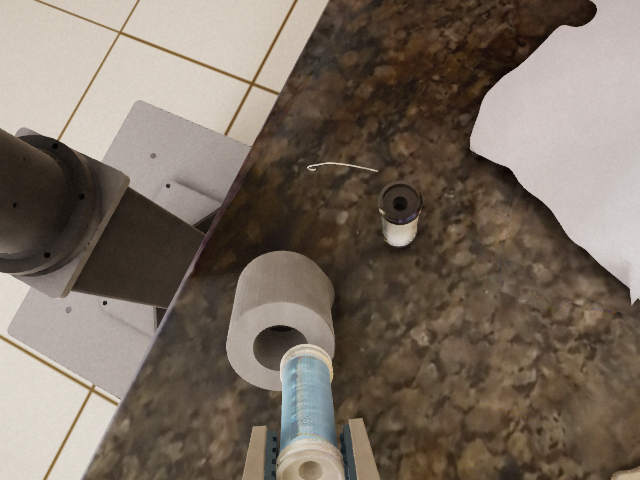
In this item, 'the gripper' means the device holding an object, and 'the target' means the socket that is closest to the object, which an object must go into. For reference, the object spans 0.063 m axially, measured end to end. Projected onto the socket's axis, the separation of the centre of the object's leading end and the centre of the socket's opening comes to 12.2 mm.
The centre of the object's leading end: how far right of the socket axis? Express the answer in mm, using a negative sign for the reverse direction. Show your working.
Leading end at (306, 366), socket at (281, 348)
Gap along the axis ≈ 12.2 mm
Pushed straight in, it lands at (305, 347)
Its miss has a component of 24.3 px right
Scale that way ≈ 2.41 px/mm
Offset = 24.3 / 2.41 = 10.1 mm
So: 10.1
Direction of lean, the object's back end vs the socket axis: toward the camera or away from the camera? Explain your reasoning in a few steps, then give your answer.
If it were straight, the object would be seen about 38° from end-on
It's seen about 31° from end-on
Its back end leans 38 - 31 = 7° toward the camera, so its leading end points away from the camera
So: Toward
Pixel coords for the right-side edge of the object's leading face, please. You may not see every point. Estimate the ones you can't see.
(332, 365)
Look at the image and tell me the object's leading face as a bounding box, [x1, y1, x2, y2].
[280, 343, 331, 388]
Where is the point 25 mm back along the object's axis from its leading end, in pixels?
(307, 404)
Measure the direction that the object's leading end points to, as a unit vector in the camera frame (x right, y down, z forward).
[-0.05, -0.30, 0.95]
